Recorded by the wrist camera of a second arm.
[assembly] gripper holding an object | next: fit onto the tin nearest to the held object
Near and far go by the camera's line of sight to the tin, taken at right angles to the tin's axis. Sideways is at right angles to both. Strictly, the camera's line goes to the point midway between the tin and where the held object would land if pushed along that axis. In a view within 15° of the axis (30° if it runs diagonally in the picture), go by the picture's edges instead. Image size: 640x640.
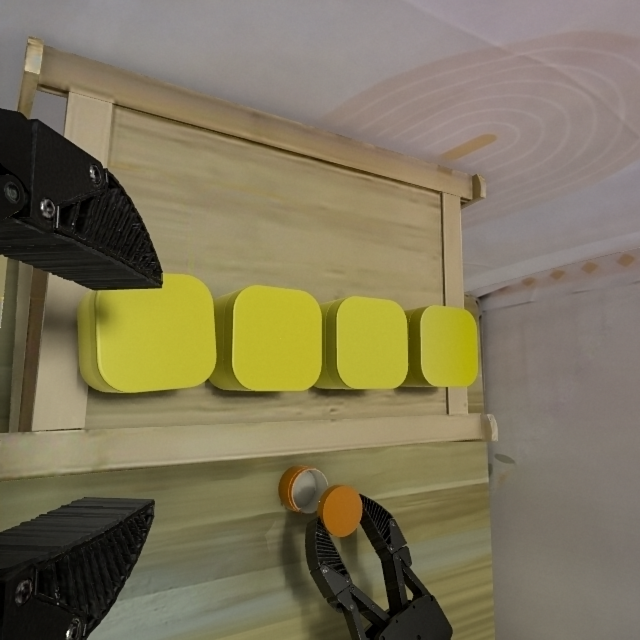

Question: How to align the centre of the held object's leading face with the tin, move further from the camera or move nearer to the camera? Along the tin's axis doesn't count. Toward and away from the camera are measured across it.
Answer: Nearer
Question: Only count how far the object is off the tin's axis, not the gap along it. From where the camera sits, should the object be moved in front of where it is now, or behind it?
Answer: in front
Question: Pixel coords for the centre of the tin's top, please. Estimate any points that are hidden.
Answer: (310, 491)
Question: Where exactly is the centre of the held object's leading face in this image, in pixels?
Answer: (337, 509)
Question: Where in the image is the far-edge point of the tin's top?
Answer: (327, 496)
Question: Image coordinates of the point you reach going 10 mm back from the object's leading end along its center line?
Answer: (342, 511)
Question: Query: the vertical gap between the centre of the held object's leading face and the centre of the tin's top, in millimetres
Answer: 43.5
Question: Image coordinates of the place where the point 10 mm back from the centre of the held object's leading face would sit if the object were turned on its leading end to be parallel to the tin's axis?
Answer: (342, 511)
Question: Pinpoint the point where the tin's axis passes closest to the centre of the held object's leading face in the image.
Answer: (332, 497)
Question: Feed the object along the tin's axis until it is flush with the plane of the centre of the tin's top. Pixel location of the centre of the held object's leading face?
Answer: (315, 502)
